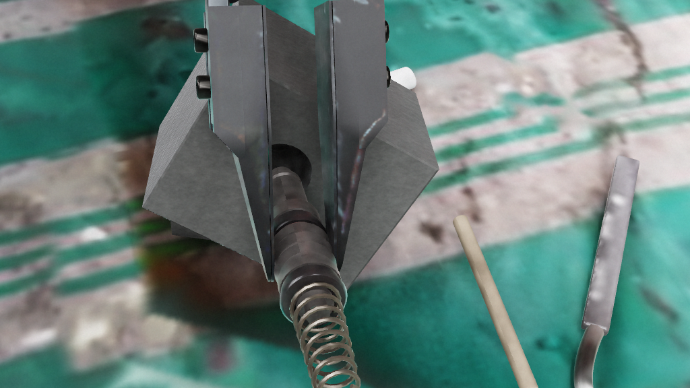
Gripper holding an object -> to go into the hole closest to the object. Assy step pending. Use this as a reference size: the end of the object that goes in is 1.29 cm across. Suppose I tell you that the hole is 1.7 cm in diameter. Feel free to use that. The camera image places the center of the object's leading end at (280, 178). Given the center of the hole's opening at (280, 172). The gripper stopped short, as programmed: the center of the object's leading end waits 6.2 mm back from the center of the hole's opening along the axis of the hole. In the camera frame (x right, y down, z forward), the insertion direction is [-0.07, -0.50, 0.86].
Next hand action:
Swing the object's rear end 7 degrees to the left, pivoting on its leading end. Shift the object 2 mm further from the camera. Then guide it straight in.
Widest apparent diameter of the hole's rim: 64 px
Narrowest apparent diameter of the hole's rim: 56 px
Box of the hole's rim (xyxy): [247, 144, 312, 200]
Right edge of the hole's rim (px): (312, 171)
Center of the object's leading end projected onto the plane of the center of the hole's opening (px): (280, 166)
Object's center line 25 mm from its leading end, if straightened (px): (282, 230)
